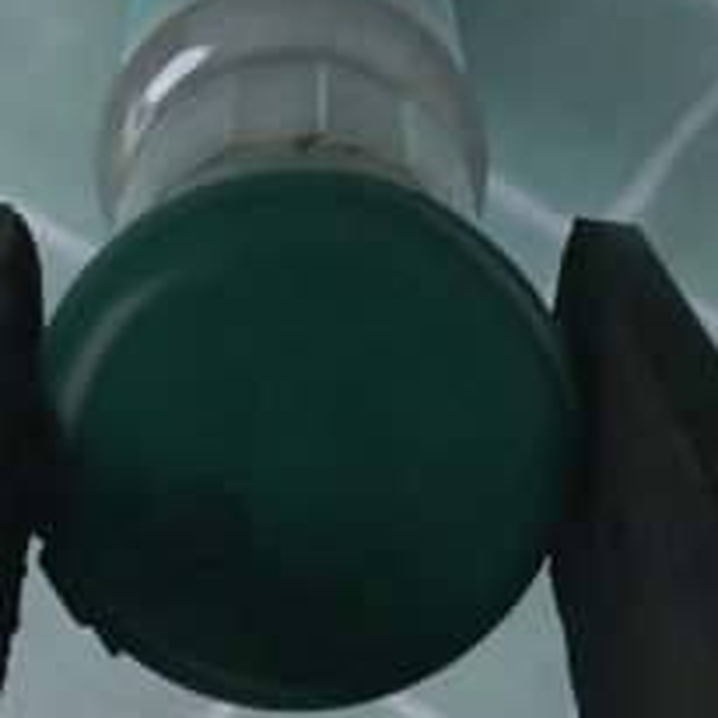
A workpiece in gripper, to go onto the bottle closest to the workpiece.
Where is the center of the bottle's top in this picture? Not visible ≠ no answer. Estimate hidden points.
(296, 294)

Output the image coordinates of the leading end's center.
(293, 366)

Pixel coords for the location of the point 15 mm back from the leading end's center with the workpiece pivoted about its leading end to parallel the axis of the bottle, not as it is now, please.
(293, 474)

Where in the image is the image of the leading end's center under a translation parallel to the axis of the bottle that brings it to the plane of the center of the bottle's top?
(293, 294)

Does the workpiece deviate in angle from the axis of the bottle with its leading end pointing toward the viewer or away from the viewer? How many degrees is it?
14° away

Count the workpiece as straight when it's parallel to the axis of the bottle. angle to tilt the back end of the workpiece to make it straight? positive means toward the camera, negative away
-14°

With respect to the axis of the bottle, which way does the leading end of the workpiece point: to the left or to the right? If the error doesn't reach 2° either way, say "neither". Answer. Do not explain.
neither
